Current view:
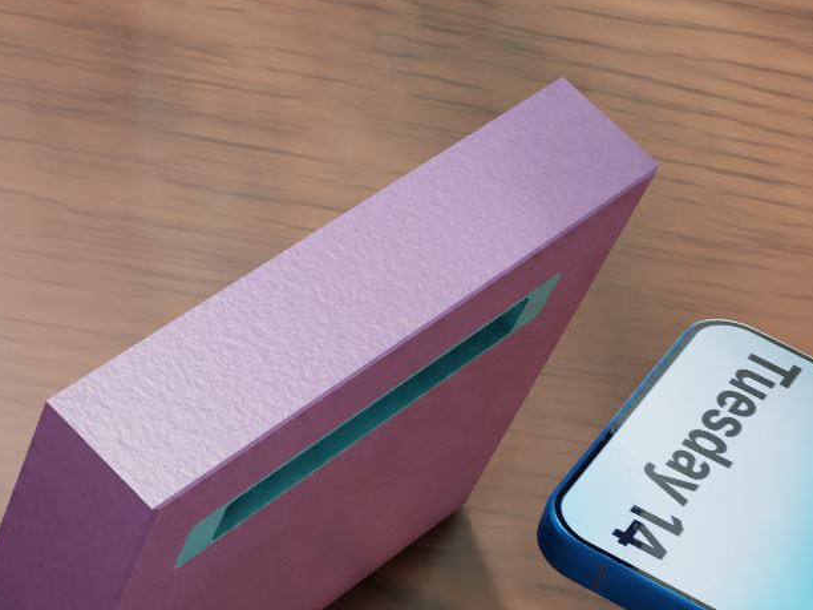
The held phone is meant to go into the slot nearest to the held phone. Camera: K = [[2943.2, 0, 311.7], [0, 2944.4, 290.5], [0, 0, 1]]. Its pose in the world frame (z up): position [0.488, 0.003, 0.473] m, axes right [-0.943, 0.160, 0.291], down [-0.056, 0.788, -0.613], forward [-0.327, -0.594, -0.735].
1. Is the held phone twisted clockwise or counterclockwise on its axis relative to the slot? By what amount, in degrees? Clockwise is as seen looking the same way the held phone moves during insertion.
9 deg clockwise
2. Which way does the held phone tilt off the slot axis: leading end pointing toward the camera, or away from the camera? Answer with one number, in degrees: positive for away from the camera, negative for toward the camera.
0
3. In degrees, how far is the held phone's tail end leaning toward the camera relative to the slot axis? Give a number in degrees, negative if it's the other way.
0
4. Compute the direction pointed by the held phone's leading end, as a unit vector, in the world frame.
[0.74, -0.65, -0.17]
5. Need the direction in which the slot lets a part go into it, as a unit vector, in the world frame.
[0.59, -0.81, 0.00]
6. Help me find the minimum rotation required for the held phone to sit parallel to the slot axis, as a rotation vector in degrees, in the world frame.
[-8, -6, -12]
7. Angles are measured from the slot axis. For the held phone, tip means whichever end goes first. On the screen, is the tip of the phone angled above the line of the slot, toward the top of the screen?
No
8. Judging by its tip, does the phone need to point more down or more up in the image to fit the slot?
up
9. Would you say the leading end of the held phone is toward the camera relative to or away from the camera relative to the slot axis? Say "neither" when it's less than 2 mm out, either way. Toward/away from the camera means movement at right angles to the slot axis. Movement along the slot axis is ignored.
toward
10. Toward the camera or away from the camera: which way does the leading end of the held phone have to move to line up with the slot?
away
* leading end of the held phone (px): [615, 420]
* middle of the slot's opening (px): [377, 413]
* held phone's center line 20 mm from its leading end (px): [723, 476]
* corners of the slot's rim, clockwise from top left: [227, 504], [531, 294], [510, 331], [210, 542]
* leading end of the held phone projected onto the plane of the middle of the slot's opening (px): [471, 282]
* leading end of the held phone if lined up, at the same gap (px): [515, 549]
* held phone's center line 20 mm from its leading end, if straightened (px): [703, 503]
